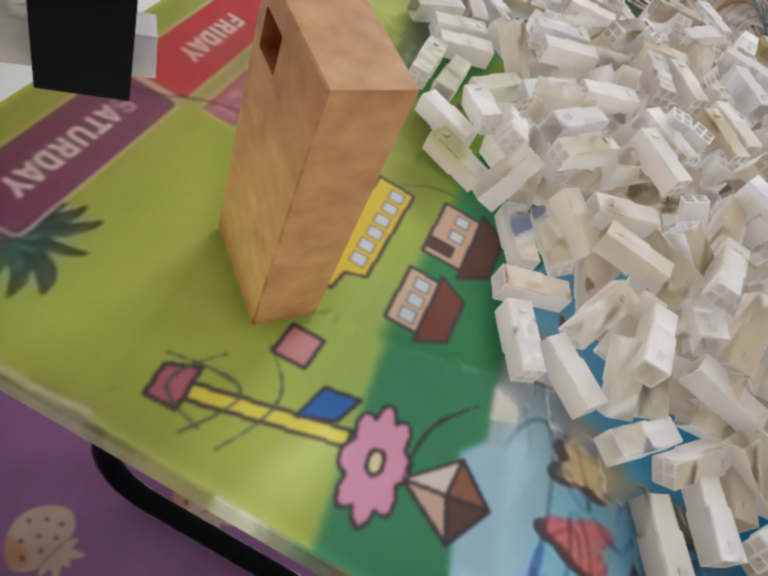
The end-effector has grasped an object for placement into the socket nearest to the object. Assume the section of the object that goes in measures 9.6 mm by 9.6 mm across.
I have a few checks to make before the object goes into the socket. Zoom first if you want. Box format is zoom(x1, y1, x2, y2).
zoom(0, 0, 400, 400)
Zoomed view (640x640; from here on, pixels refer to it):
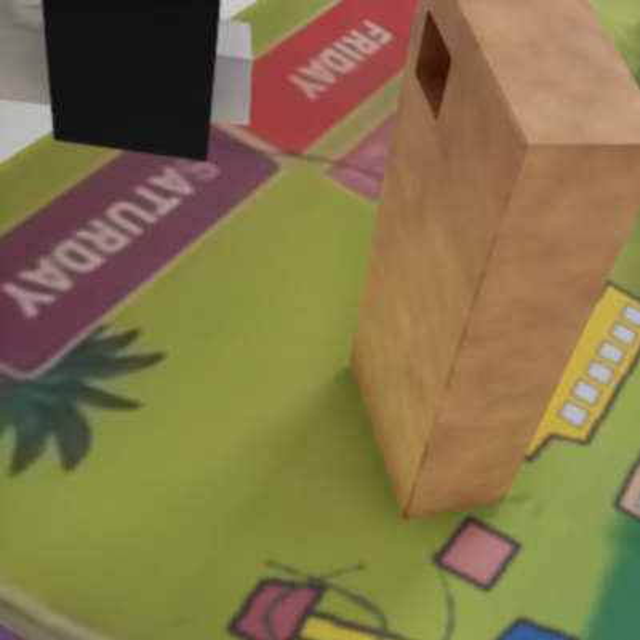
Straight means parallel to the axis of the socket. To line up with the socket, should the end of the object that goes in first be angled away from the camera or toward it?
away
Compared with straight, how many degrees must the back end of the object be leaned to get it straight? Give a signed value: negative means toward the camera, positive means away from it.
-8°
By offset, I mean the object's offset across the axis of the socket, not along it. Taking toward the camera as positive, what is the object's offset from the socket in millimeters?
3 mm
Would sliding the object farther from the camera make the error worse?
No
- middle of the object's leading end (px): [249, 75]
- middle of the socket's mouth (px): [432, 66]
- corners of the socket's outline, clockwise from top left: [427, 7], [452, 58], [437, 123], [414, 73]
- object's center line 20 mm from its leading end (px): [60, 47]
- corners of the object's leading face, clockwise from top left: [249, 21], [252, 61], [249, 128], [246, 87]
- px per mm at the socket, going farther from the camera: 2.6
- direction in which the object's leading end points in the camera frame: [0.92, 0.00, 0.39]
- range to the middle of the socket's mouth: 14.4 cm
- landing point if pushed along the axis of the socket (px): [440, 79]
